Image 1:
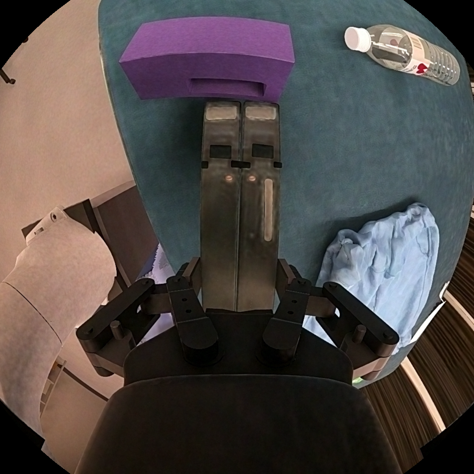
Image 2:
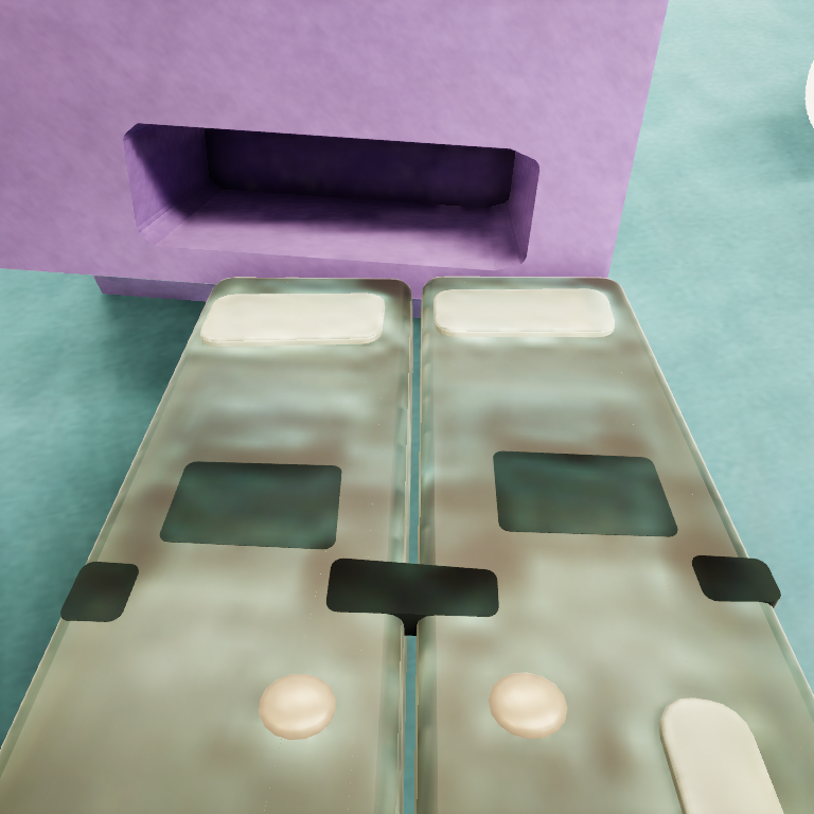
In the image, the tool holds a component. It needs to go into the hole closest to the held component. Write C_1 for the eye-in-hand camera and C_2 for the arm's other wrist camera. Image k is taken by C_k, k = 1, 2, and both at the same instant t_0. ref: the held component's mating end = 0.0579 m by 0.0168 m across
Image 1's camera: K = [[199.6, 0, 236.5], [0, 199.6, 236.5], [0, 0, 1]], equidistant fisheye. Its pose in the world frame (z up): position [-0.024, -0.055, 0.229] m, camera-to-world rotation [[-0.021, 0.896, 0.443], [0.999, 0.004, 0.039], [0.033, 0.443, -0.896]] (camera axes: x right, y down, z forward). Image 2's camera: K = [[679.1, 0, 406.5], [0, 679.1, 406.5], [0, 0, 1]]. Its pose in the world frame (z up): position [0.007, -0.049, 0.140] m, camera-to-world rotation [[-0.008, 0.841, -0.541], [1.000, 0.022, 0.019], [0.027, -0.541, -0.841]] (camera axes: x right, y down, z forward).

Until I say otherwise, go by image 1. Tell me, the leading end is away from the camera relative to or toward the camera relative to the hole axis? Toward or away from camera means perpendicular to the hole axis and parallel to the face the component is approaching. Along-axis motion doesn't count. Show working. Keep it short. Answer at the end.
Image 1: leading end at (242,104), hole at (225,86)
Image 2: leading end at (416,317), hole at (330,200)
Let g be the gap along the axis, d the offset away from image 1's camera, and s the offset to the right in image 1
s ≈ 13.7 mm
In image 1 it looks 13.2 mm out along the axis: 0.74 g + 0.67 d - 0.04 s = 13.2
In image 2 it looks 7.3 mm out along the axis: 0.29 g + 0.83 d - 0.48 s = 7.3
Solving: g = 5.0 mm, d = 15.0 mm
Answer: away
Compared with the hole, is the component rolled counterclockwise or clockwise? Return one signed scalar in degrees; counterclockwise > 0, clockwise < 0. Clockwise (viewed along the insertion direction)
+4
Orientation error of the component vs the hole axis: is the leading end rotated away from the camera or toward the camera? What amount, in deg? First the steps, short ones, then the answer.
If it were straight, the component would be seen about 52° from end-on
It's seen about 60° from end-on
Its back end leans 60 - 52 = 8° away from the camera, so its leading end points toward the camera
Answer: toward, 8°
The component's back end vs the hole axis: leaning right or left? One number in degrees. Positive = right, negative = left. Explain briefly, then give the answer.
Leading end at (242,104)
50 mm back along its center line: (240,162)
If it were straight, that would be at (238,159)
The difference has a component of 3.1 px right
At about 1.38 px/mm, that's 3.1 / 1.38 = 2.2 mm
Its back end leans asin(2.2 / 50) = 3° that way, so its leading end points left
Answer: +3
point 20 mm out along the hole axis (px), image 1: (223,106)
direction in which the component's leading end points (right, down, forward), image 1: [0.03, -0.99, -0.15]
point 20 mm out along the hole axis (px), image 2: (304,243)
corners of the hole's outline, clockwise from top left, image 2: (120,121), (542,150), (524,272), (139,244)
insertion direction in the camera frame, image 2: [0.06, -0.52, 0.85]
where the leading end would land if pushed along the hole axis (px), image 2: (417,303)
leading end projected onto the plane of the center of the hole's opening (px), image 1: (242,99)
